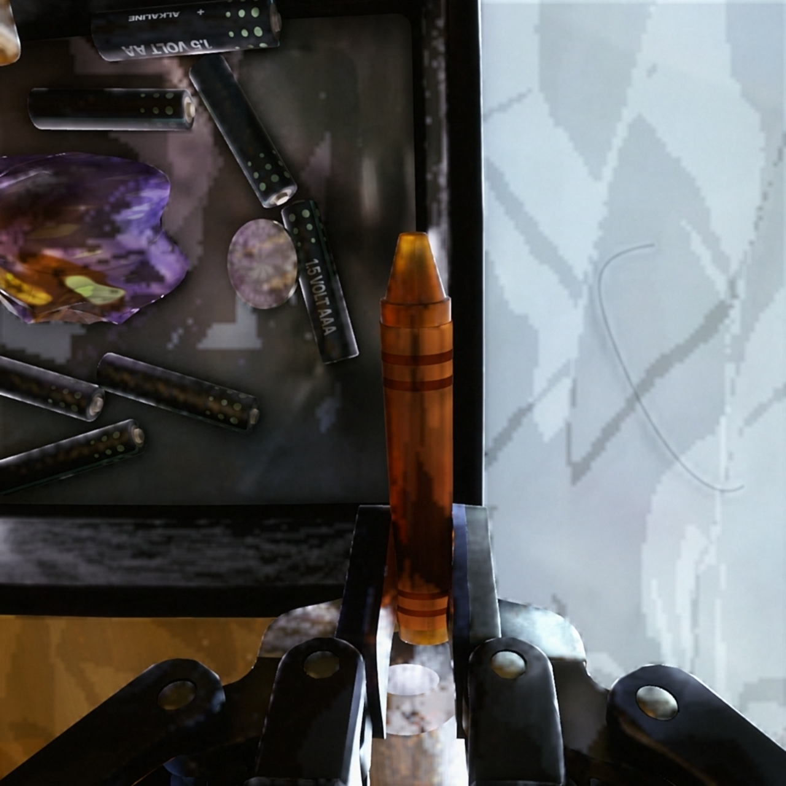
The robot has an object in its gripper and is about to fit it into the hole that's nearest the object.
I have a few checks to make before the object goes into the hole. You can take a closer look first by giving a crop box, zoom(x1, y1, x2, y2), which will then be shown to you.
zoom(290, 470, 560, 740)
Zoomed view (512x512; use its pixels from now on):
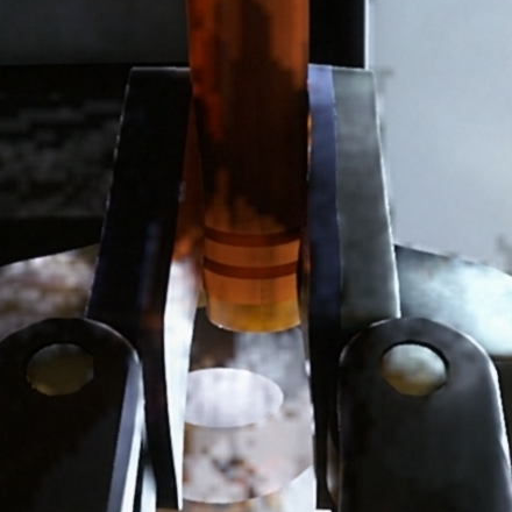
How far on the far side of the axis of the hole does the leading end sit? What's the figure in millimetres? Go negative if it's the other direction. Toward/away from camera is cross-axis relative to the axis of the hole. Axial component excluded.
+4.5
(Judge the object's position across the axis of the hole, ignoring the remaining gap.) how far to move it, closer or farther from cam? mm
closer, 4.5 mm
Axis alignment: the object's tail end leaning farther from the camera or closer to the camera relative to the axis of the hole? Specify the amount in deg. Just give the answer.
farther, 0.7°
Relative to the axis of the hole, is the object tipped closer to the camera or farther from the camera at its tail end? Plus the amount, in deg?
farther, 0.7°
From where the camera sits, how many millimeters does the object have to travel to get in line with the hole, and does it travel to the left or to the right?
4.3 mm, to the left
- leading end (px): [256, 316]
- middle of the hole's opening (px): [221, 397]
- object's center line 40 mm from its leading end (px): [248, 35]
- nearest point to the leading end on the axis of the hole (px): [218, 351]
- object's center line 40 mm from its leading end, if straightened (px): [247, 38]
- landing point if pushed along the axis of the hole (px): [258, 362]
